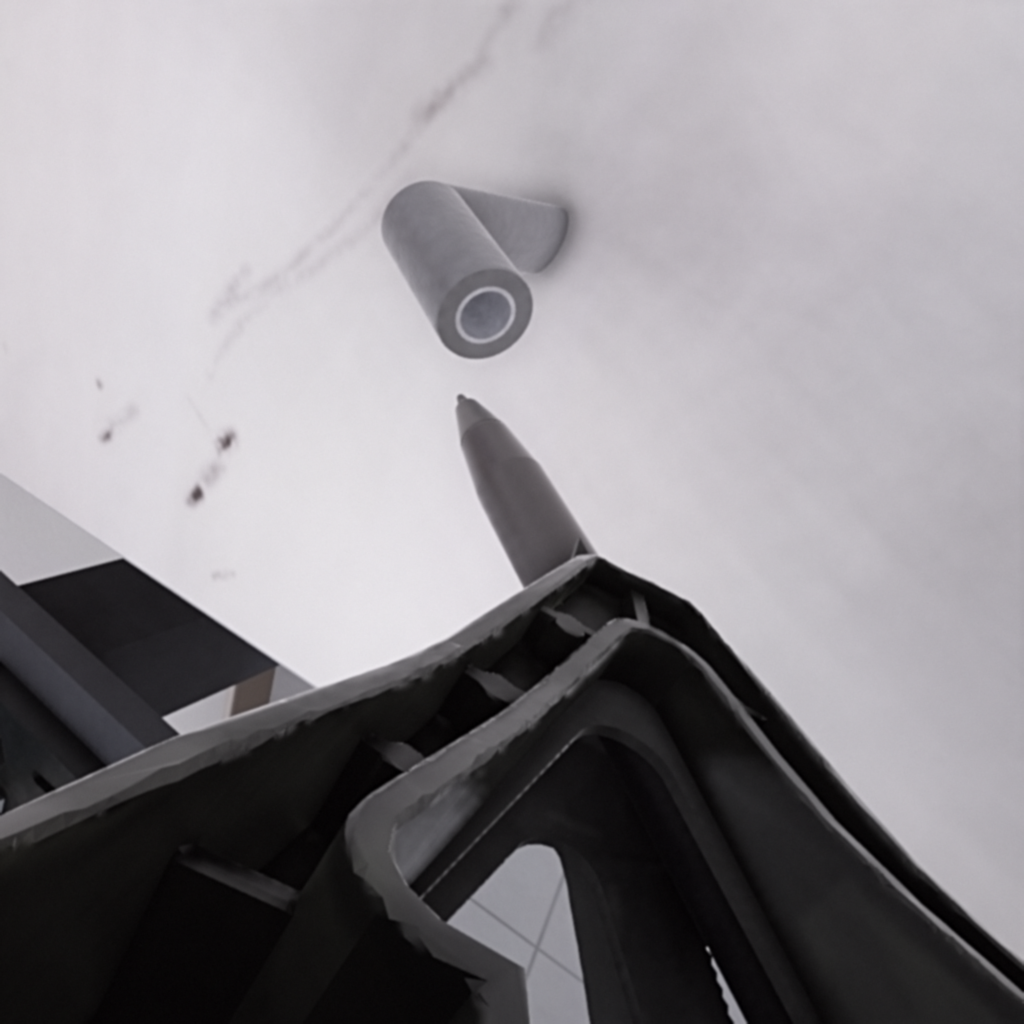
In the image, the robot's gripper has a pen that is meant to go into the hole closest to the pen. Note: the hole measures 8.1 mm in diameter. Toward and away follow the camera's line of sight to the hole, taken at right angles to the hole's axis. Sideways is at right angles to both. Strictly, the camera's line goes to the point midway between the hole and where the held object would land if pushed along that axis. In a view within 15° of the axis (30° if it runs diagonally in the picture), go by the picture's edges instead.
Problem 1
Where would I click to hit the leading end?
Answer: [459, 395]
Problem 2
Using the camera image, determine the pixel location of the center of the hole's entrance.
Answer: [485, 315]
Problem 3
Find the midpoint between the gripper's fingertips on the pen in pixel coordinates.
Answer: [596, 655]
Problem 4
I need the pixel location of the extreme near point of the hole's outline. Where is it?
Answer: [474, 295]
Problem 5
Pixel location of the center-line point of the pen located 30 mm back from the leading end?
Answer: [534, 526]
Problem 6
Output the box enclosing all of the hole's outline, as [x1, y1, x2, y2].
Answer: [460, 291, 510, 339]
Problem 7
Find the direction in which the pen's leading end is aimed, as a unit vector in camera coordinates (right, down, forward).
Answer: [-0.34, -0.61, 0.71]
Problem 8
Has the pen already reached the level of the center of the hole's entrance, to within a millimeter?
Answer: No
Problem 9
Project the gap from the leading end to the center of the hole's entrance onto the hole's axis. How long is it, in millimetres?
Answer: 11.1 mm
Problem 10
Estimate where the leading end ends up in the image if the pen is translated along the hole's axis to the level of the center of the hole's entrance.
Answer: [436, 354]
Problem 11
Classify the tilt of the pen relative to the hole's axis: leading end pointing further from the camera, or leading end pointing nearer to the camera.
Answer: Further
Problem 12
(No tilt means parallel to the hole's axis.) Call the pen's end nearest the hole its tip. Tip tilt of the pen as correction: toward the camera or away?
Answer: As correction, the tip should be tilted 3.5° toward the camera.
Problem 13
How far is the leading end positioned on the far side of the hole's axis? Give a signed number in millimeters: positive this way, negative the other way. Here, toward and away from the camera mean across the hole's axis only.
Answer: 1.2
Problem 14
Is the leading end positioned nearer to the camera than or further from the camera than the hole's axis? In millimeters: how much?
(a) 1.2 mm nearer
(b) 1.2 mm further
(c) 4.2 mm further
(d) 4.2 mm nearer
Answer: b
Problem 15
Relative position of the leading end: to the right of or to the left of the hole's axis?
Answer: Left
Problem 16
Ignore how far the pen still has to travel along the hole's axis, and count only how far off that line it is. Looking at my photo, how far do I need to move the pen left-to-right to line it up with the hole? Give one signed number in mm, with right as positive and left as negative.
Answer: +9.5 mm
